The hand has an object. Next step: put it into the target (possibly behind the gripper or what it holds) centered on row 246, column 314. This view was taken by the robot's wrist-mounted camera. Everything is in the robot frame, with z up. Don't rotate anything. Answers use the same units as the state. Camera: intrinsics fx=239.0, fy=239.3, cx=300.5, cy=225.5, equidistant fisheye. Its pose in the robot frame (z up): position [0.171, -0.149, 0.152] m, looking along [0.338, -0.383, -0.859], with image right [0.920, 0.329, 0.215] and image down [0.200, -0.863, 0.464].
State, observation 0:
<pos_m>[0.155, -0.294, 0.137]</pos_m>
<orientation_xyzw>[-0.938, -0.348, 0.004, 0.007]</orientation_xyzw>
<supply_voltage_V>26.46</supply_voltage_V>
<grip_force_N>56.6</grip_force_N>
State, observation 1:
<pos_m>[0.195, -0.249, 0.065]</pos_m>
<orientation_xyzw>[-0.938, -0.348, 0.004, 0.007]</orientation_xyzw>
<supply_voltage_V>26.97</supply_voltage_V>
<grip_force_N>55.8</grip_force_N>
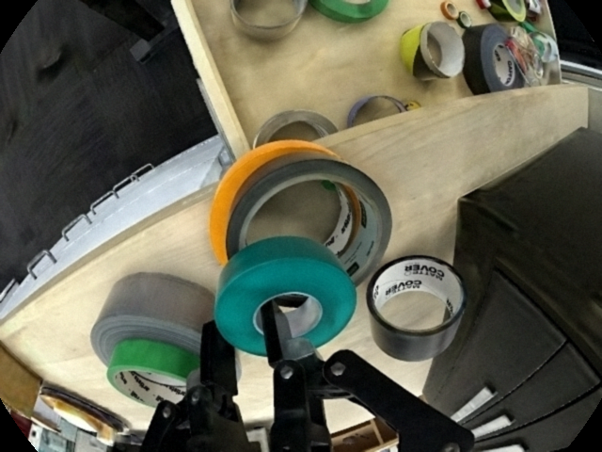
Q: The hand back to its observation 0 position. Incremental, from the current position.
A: [-0.040, -0.045, 0.072]

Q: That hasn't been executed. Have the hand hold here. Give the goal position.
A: [0.195, -0.249, 0.065]
